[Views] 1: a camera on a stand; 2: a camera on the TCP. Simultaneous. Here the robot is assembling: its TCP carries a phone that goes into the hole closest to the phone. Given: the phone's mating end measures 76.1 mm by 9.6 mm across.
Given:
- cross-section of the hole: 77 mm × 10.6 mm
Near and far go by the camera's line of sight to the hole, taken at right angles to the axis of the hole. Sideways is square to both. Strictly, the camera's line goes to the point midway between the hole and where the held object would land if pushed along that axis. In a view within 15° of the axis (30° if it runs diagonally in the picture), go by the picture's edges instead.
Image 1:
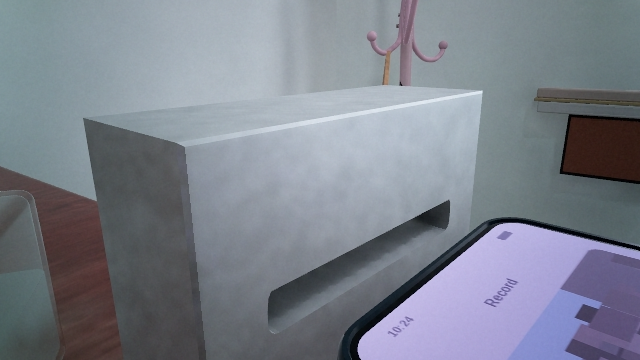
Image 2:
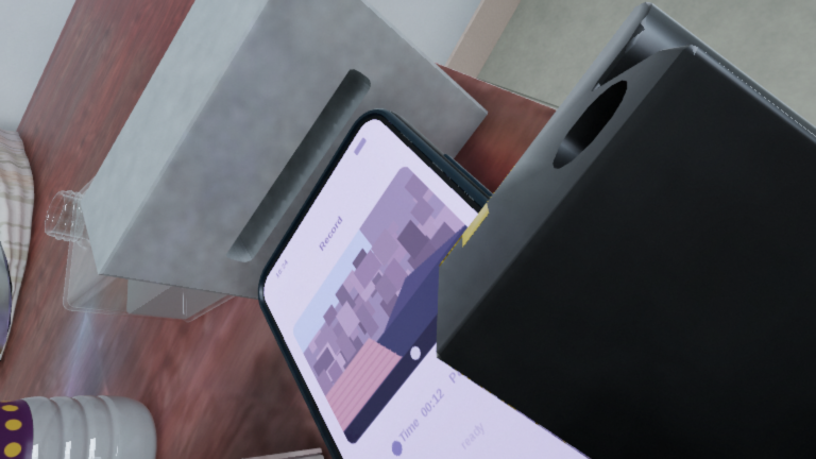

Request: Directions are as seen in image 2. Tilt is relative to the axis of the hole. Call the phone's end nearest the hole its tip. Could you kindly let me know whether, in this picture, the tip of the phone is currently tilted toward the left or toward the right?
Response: The tip is tilted toward the right.
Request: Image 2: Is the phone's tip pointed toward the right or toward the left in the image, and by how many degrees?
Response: Toward the right, 1.9°
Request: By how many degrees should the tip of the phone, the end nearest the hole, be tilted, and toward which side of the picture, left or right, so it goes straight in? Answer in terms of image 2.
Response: 1.9° to the left
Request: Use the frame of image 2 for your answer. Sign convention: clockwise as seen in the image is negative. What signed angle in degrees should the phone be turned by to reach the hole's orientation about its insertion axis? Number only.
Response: -4.7
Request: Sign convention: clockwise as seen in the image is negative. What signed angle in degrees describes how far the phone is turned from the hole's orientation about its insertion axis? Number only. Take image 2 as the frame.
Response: 4.7
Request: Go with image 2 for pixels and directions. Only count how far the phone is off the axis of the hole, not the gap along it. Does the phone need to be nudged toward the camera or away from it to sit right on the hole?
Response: Toward it
